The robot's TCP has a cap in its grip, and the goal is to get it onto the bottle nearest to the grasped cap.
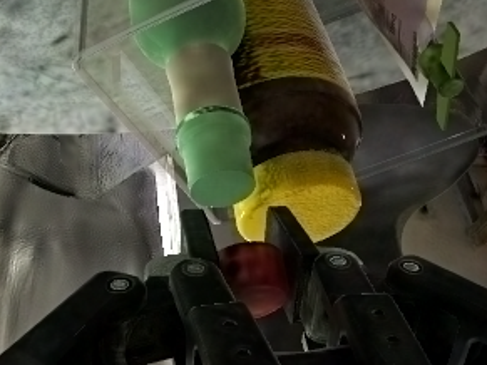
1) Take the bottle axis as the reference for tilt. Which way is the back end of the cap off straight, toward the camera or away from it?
Toward the camera, by 5°.

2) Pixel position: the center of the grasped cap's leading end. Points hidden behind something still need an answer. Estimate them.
(243, 263)

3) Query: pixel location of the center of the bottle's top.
(223, 189)

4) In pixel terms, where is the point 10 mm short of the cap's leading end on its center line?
(248, 293)

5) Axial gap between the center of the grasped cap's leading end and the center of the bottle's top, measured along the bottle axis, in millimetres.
26.6 mm

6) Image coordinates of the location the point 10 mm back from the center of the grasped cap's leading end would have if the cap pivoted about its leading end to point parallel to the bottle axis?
(247, 294)

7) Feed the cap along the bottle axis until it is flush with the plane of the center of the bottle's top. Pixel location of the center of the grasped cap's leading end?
(230, 189)
